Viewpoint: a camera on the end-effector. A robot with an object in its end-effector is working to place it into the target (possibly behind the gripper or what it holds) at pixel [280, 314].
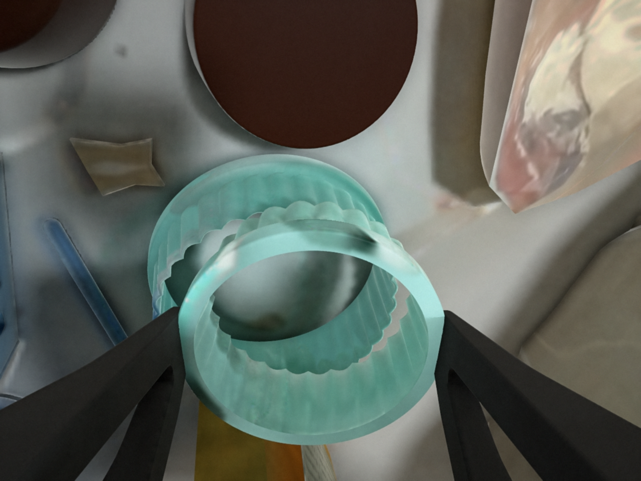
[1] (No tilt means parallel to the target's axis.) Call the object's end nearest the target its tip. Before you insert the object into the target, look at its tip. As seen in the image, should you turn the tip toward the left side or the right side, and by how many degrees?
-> The left side, 8 degrees
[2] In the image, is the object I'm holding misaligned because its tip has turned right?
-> Yes
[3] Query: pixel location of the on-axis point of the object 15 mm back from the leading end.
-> [311, 330]
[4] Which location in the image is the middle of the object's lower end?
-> [311, 297]
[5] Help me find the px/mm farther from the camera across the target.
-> 2.3
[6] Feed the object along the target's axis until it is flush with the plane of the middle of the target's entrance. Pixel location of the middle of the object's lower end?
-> [304, 274]
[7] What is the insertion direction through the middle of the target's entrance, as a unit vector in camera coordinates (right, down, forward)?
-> [-0.18, -0.50, 0.85]
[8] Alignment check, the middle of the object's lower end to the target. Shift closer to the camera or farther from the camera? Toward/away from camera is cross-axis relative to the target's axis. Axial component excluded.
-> Farther
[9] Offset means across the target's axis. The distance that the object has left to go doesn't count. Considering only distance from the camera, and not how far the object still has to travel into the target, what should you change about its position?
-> Move it farther from the camera
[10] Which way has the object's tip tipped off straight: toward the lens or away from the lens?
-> Away from the lens, by 4°.
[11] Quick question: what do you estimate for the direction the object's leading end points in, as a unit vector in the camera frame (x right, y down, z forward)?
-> [-0.03, -0.47, 0.88]
